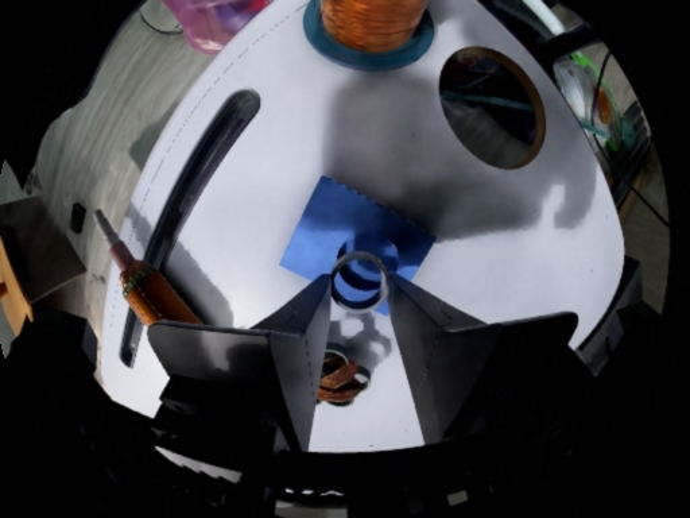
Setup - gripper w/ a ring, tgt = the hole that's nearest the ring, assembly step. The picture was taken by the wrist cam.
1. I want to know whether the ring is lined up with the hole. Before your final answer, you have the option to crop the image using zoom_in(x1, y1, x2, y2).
zoom_in(290, 190, 450, 350)
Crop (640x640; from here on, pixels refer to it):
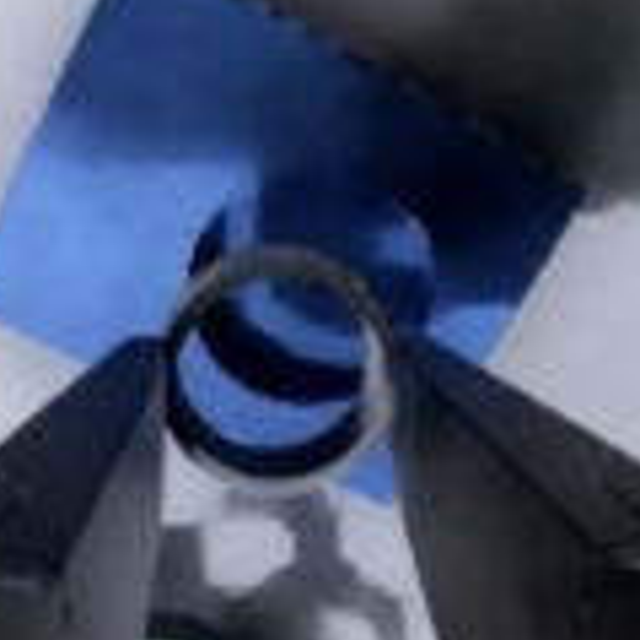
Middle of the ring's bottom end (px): (273, 356)
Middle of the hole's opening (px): (312, 291)
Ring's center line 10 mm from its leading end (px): (280, 381)
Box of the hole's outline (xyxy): [187, 167, 434, 405]
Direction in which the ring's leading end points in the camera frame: [-0.02, -0.20, 0.98]
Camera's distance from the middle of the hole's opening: 12.3 cm
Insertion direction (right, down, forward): [0.01, -0.30, 0.95]
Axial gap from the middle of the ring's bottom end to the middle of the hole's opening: 7.8 mm
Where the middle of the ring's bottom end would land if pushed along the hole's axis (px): (270, 332)
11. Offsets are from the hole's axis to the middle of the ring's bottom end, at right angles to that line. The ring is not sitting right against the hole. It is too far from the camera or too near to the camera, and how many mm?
Too far from the camera, by 4.5 mm.
